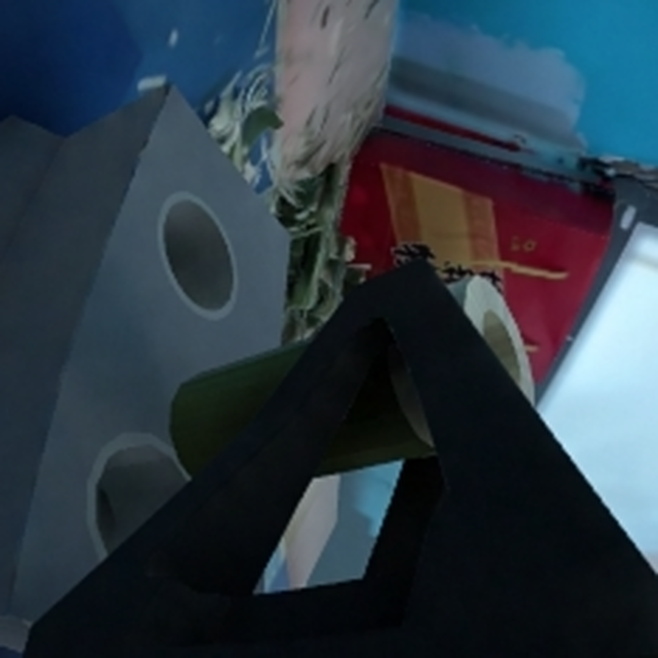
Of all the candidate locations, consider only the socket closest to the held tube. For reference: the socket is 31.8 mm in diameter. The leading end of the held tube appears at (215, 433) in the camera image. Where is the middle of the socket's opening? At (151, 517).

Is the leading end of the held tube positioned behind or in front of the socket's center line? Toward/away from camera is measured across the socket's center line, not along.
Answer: Behind

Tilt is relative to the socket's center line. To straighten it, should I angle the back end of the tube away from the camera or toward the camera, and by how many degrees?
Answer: Away from the camera, 8 degrees

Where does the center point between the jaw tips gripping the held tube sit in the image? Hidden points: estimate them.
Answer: (433, 329)

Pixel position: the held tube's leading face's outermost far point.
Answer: (255, 428)

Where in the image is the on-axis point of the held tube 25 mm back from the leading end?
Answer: (309, 409)

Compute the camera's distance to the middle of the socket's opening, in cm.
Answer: 14.4 cm

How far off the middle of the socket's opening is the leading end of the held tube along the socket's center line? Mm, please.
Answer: 15.0 mm
